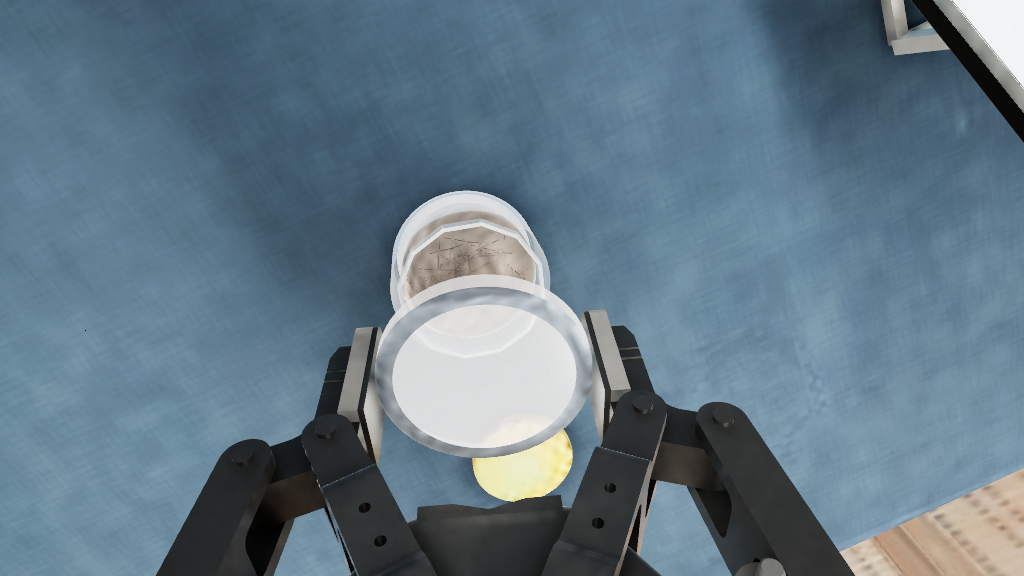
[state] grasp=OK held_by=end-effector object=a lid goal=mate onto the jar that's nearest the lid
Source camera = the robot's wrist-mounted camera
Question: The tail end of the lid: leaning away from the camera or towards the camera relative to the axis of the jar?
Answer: Away

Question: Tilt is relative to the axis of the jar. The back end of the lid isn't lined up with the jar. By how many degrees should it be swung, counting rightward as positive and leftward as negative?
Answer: +6°

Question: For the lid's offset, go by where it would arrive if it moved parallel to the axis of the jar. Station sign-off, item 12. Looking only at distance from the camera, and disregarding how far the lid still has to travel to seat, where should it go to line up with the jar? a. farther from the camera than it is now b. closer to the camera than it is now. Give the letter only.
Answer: a

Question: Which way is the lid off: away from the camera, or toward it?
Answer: toward

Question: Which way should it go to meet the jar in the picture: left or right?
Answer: Right

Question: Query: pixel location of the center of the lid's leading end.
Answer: (484, 365)

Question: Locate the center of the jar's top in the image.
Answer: (473, 293)

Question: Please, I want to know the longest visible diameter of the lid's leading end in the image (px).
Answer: 212 px

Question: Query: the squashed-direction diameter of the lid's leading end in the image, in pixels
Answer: 168 px

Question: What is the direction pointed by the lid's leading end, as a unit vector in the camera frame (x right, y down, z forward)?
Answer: [-0.07, -0.52, 0.85]

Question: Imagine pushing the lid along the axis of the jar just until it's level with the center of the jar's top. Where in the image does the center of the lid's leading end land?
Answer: (466, 286)

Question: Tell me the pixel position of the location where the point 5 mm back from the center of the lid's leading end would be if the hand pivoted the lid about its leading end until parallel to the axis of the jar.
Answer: (486, 374)
